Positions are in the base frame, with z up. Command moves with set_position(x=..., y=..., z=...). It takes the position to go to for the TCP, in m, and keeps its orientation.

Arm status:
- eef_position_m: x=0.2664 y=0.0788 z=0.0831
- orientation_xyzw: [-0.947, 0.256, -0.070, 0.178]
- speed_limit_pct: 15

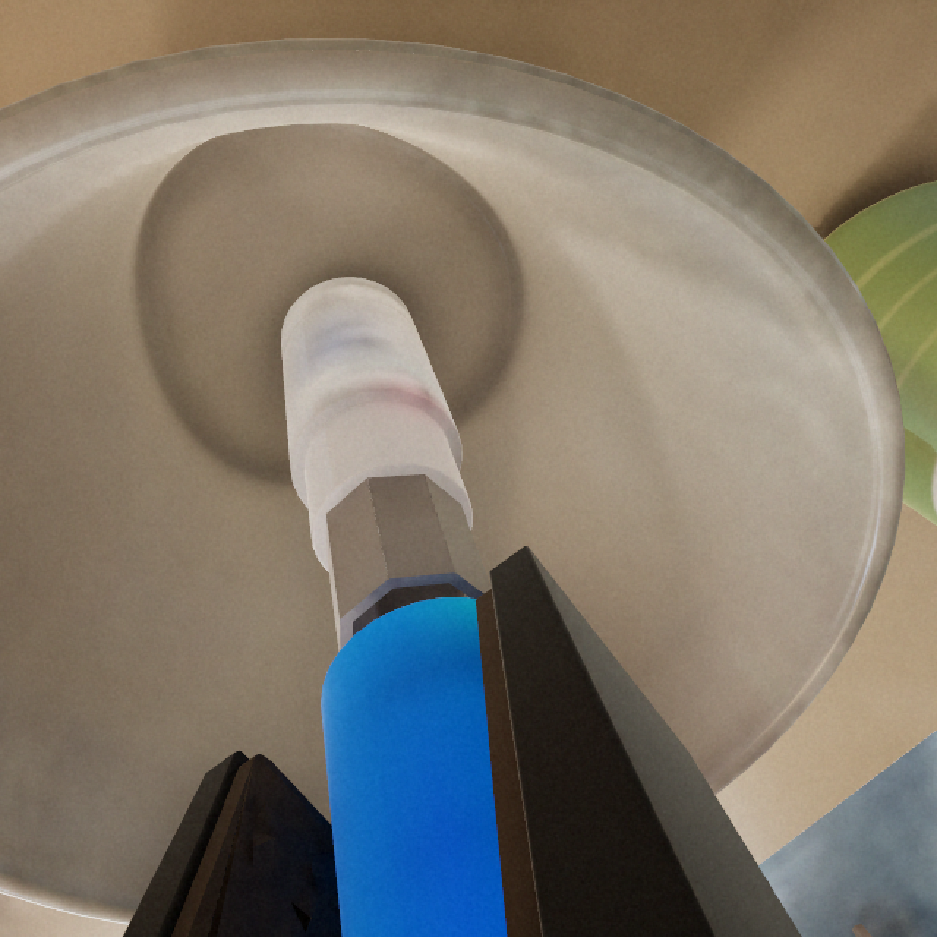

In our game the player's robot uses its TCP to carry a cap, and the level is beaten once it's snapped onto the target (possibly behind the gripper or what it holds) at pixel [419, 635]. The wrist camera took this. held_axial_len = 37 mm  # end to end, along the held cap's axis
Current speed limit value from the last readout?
15%

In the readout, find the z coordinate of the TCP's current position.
0.0831 m
